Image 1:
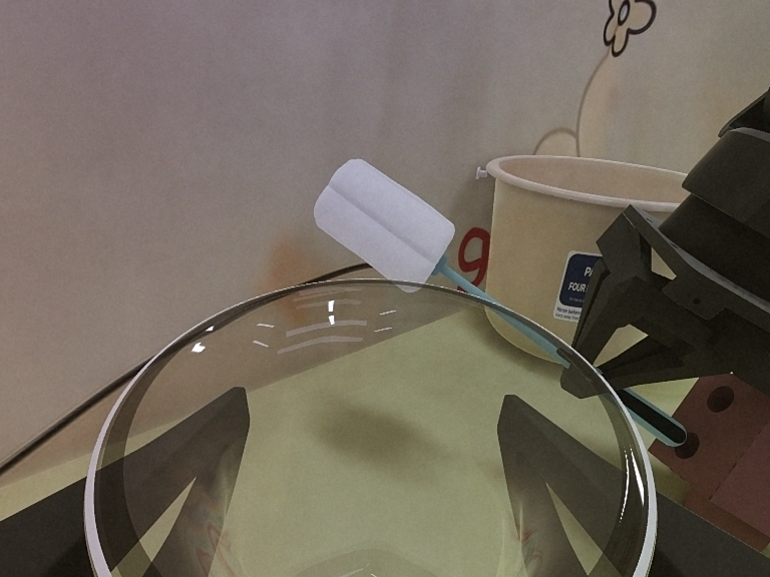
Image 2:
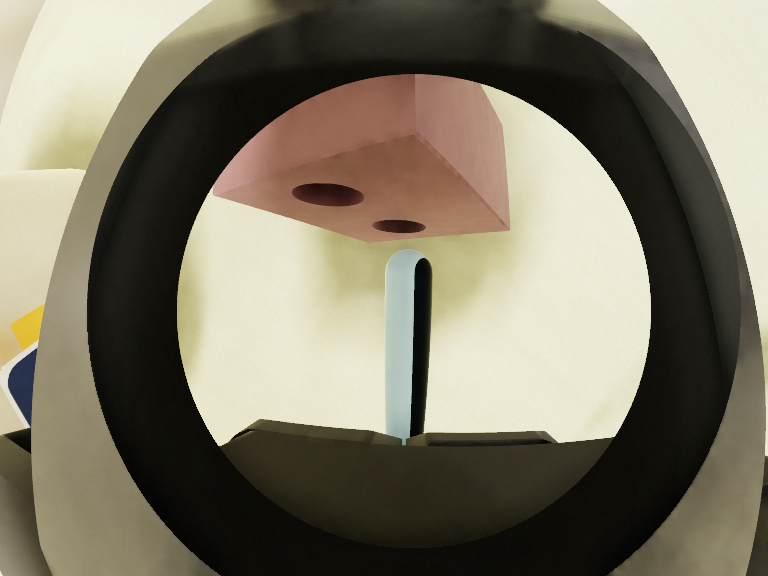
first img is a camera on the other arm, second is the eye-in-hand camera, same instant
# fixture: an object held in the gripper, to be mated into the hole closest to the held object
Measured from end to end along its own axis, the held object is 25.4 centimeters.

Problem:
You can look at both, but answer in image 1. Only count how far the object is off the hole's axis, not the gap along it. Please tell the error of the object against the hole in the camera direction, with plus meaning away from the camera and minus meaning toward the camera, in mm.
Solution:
-4 mm

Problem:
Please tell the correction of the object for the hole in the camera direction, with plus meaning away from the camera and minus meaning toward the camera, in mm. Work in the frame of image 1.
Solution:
+4 mm

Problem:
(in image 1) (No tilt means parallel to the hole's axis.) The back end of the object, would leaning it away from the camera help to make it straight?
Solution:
Yes

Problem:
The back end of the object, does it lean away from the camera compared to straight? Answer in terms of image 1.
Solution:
No

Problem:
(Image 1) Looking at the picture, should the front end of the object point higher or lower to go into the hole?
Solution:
higher

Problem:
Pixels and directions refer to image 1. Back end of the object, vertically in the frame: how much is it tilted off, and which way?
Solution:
4°, up

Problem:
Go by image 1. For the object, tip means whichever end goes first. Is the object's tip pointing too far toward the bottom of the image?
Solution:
Yes
